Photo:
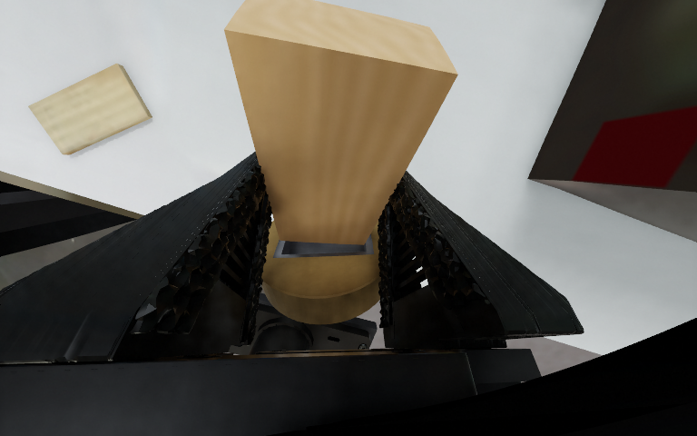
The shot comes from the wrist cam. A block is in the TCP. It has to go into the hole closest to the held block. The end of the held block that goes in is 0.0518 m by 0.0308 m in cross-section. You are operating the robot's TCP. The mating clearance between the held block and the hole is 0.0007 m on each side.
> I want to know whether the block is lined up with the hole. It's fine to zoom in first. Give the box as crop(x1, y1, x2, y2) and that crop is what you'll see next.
crop(120, 0, 480, 360)
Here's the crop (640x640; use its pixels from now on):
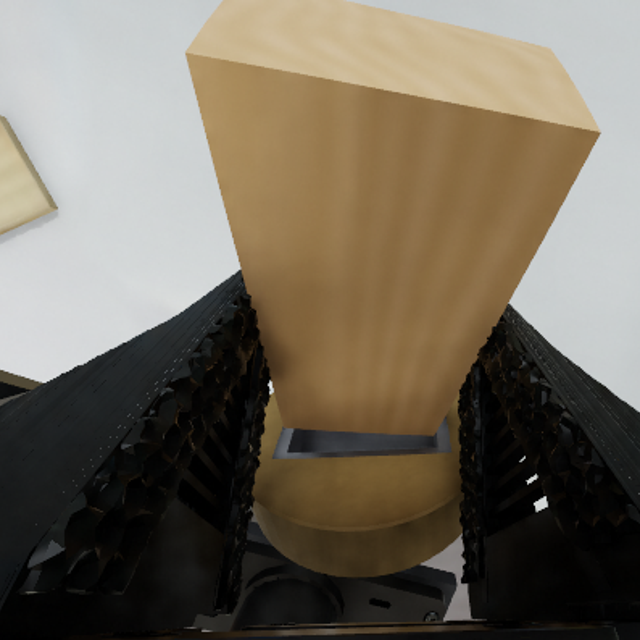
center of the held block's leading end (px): [363, 394]
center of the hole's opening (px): [365, 421]
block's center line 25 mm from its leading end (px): [368, 353]
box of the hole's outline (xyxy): [285, 394, 438, 453]
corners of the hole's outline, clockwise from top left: [304, 398], [431, 394], [438, 448], [285, 453]
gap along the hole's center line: 12.3 mm
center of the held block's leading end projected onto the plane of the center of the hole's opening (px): [366, 420]
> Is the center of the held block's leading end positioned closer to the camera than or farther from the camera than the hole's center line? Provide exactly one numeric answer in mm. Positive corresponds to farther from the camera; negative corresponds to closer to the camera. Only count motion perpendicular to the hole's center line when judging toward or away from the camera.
+0.1
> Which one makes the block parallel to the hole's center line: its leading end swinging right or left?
right
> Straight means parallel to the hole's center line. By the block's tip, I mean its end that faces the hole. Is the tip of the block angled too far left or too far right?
Too far left
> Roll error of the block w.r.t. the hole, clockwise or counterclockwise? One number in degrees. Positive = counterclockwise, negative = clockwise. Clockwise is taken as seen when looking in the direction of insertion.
+1
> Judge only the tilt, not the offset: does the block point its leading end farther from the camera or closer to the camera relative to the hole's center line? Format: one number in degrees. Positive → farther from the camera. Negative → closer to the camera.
+25
